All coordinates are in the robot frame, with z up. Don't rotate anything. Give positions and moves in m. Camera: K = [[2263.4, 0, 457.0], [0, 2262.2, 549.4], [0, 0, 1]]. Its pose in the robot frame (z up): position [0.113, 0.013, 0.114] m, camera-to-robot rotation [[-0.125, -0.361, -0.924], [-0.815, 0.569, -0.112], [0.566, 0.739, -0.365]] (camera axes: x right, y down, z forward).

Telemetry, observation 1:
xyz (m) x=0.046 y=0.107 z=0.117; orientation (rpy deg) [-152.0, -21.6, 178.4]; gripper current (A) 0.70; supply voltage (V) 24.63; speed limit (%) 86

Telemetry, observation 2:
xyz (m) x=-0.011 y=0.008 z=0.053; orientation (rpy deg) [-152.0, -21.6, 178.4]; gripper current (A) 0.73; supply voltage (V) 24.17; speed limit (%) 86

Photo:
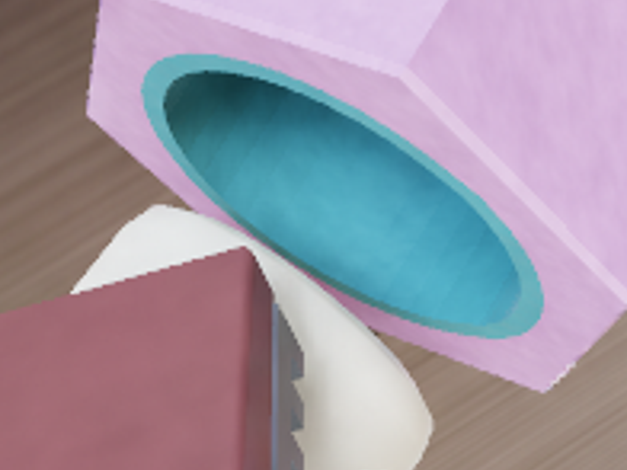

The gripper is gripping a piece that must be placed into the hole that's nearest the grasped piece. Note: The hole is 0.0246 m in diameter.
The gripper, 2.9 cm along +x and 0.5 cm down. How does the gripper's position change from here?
x=0.029 y=0.000 z=-0.005
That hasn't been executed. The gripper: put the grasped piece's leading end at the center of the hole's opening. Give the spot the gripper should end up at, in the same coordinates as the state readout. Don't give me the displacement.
x=-0.005 y=0.003 z=0.052
